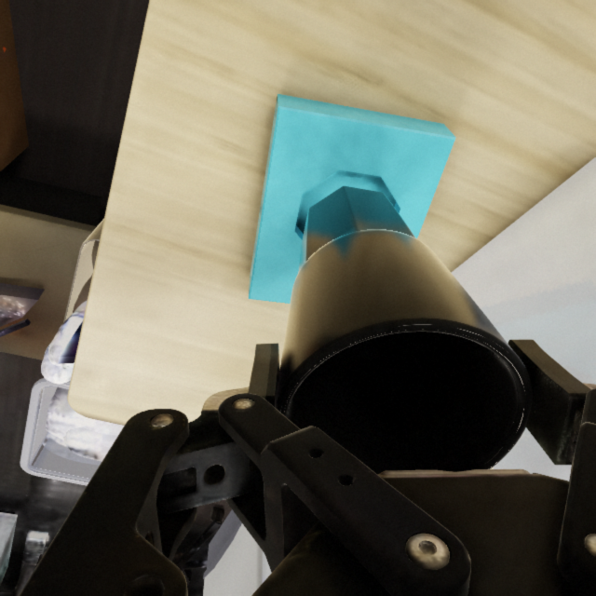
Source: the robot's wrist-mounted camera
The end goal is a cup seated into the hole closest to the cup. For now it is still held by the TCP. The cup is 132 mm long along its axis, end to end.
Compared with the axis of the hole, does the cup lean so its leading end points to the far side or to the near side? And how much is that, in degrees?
Far side, 4°

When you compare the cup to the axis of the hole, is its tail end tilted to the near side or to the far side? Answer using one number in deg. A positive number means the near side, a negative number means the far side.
4

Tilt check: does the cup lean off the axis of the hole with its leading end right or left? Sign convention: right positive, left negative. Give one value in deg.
0

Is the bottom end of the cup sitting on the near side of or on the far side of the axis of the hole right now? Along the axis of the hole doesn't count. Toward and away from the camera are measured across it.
Near side
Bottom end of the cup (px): (351, 233)
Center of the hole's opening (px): (347, 219)
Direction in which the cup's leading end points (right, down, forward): [-0.02, -0.55, 0.83]
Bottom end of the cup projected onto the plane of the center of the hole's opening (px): (344, 209)
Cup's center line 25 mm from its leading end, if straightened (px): (358, 259)
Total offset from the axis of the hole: 6.7 mm
